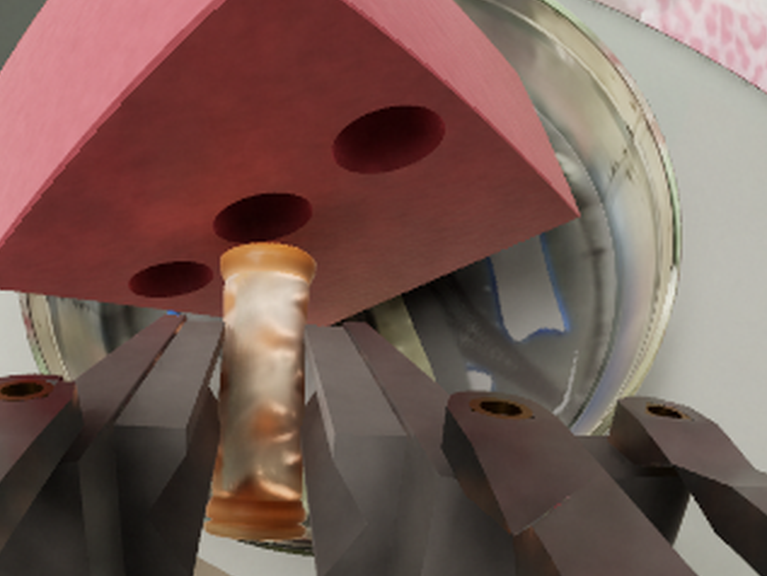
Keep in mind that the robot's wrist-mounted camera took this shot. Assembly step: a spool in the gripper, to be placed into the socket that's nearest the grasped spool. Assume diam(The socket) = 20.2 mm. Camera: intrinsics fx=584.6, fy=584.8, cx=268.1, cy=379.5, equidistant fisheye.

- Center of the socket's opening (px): [262, 219]
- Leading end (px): [268, 259]
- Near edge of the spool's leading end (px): [263, 241]
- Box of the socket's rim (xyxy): [212, 192, 312, 243]
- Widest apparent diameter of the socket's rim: 102 px
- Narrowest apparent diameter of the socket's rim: 47 px
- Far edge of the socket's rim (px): [267, 241]
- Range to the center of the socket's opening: 11.8 cm
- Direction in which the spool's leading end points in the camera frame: [0.05, -0.99, 0.15]
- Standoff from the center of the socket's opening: 6 mm
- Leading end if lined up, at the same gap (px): [268, 246]
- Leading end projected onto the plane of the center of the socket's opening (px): [263, 234]
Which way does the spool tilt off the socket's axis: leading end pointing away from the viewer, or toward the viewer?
Toward
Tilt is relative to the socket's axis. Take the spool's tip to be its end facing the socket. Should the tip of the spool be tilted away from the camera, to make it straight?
Yes
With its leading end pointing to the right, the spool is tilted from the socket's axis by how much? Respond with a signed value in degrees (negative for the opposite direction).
13.1
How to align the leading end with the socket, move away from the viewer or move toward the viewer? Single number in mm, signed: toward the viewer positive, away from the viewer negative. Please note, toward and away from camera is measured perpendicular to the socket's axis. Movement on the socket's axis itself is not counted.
6
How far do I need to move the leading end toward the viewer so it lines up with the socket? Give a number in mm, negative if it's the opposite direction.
6
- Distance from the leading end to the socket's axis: 6 mm
